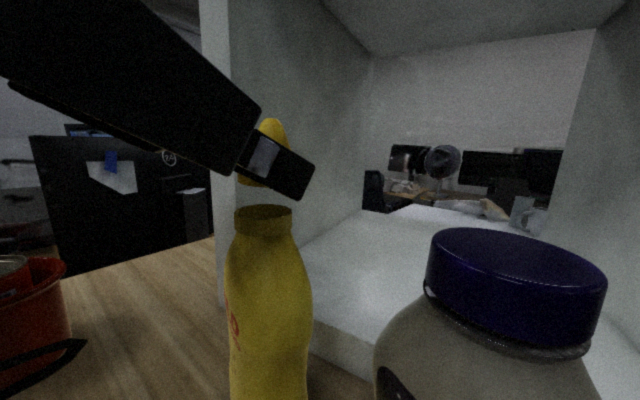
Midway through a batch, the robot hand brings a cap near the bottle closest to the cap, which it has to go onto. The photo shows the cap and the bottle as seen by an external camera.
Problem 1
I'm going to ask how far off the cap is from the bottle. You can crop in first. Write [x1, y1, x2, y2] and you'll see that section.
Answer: [180, 80, 350, 250]
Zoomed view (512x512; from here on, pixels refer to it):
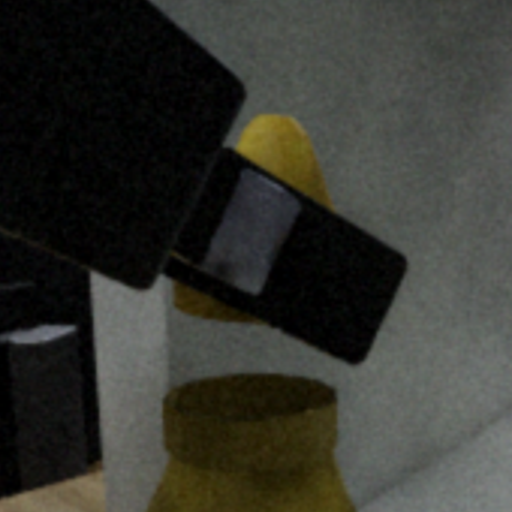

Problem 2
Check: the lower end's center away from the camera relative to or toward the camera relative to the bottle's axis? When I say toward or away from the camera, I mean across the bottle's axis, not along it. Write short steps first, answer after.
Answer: Lower end at (276, 304), bottle at (252, 394)
Gap along the axis ≈ 16.0 mm
Pushed straight on, it lands at (277, 383)
Its miss has a component of 10.2 px away from the camera
Scale that way ≈ 1.38 px/mm
Offset = 10.2 / 1.38 = 7.4 mm
=> away

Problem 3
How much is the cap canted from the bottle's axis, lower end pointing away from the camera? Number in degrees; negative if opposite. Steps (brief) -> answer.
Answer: If it were straight, the cap would be seen about 81° from end-on
It's seen about 80° from end-on
Its rear end leans 81 - 80 = 1° toward the camera, so its lower end points away from the camera
=> 1

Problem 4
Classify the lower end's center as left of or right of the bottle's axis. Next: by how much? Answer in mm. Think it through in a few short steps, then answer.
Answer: Lower end at (276, 304), bottle at (252, 394)
Gap along the axis ≈ 16.0 mm
Pushed straight on, it lands at (277, 383)
Its miss has a component of 24.2 px right
Scale that way ≈ 5.22 px/mm
Offset = 24.2 / 5.22 = 4.6 mm
=> 4.6 mm right
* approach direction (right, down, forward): [-0.04, 0.97, 0.23]
